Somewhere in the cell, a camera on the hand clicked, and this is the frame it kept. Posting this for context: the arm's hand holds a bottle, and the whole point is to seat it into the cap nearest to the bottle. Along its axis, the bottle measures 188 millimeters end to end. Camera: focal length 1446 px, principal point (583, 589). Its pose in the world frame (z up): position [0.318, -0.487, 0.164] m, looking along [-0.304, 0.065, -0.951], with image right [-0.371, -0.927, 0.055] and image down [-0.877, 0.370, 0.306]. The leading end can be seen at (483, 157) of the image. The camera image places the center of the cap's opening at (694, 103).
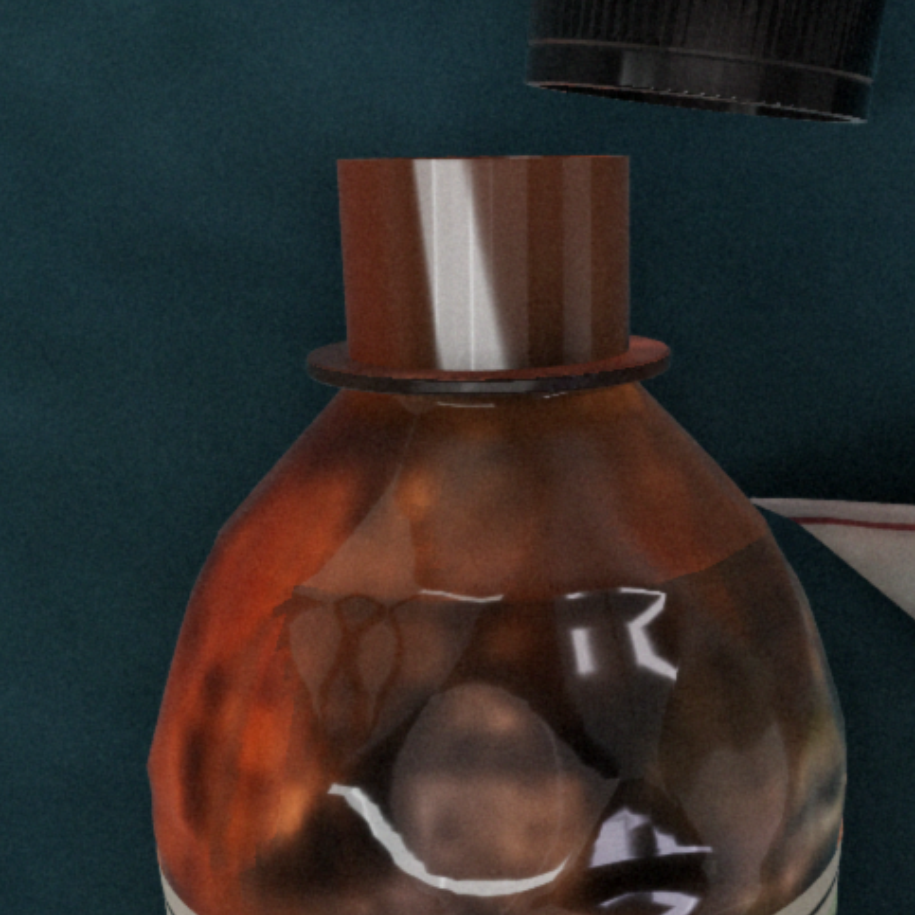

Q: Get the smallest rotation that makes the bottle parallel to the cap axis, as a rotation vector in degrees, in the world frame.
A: [0, 0, -7]

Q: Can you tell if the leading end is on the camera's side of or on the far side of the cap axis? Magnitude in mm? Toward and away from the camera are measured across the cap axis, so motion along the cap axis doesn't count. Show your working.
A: Leading end at (483, 157), cap at (694, 103)
Gap along the axis ≈ 6.4 mm
Pushed straight in, it lands at (490, 78)
Its miss has a component of 1.1 px towards the camera
Scale that way ≈ 0.39 px/mm
Offset = 1.1 / 0.39 = 2.8 mm
So: 2.8 mm to the camera's side

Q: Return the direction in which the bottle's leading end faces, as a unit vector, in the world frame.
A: [0.93, -0.36, -0.01]

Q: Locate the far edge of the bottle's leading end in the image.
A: (492, 155)

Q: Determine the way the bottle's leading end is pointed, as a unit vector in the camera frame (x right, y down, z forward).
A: [-0.01, -0.95, -0.30]

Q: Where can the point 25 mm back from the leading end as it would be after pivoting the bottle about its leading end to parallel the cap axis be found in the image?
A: (459, 442)
